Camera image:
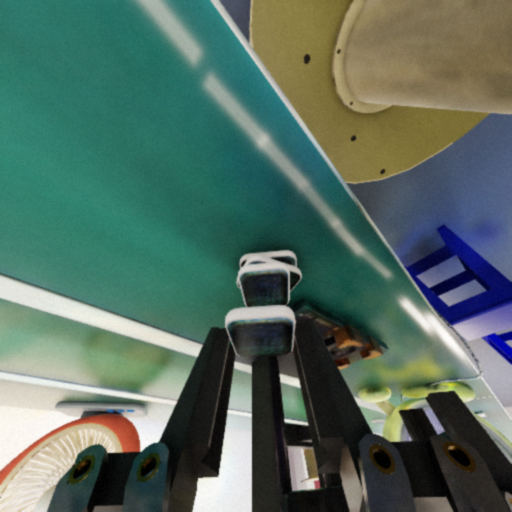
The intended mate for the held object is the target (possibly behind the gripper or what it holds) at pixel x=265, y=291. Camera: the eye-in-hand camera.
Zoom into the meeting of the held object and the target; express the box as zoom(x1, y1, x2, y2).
zoom(160, 230, 300, 370)
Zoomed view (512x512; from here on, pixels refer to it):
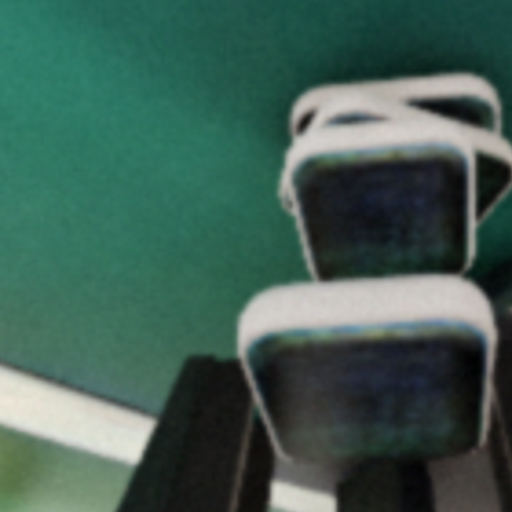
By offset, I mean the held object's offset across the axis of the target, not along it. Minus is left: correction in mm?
4.4 mm
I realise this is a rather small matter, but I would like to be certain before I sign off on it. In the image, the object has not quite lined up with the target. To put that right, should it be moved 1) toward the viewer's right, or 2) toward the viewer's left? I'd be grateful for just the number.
1
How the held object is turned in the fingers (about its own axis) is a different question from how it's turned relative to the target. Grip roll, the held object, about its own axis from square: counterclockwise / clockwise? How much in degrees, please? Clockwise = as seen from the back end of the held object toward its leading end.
0°
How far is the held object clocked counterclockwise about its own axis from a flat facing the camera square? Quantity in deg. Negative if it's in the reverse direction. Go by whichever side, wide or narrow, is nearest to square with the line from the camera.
+3
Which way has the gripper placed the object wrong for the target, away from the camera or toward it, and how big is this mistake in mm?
Toward the camera, 7.7 mm.
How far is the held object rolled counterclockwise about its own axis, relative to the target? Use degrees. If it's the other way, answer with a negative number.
-1
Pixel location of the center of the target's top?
(386, 224)
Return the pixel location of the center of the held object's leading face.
(371, 342)
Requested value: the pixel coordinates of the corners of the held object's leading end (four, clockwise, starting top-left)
(259, 277), (463, 263), (460, 394), (298, 404)
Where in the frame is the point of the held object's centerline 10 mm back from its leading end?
(373, 401)
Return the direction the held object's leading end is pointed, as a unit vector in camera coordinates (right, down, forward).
[-0.02, -0.65, 0.76]
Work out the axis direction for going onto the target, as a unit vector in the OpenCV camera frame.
[-0.03, -0.65, 0.76]
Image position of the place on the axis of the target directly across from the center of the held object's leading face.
(398, 363)
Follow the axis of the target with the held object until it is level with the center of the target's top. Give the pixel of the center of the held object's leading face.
(363, 202)
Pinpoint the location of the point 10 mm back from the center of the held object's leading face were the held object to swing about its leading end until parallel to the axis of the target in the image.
(374, 401)
